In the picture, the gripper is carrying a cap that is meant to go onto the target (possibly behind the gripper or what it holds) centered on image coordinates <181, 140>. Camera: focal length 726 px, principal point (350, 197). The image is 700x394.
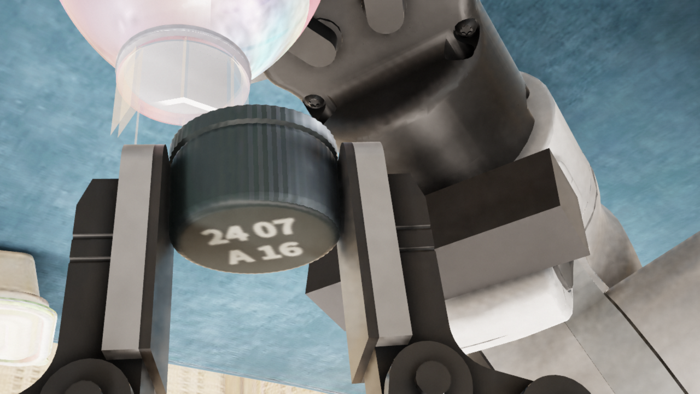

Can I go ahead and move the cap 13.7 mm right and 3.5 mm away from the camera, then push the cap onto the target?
Not yet. That move goes the wrong way. Swing the cap's back end 3° toward the camera, pivoting on its leading end. Move the cap 13.7 mm left and 3.5 mm away from the camera. Then push it straight on.

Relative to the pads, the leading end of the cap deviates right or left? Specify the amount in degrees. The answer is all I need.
0°
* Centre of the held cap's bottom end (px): (254, 153)
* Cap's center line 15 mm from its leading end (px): (256, 224)
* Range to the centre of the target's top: 14.4 cm
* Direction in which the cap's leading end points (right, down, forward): [-0.09, -0.87, 0.48]
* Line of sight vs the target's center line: 54°
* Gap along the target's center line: 5.0 mm
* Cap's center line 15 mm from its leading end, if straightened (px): (255, 222)
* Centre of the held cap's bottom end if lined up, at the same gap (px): (180, 162)
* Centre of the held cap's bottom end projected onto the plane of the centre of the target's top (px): (254, 132)
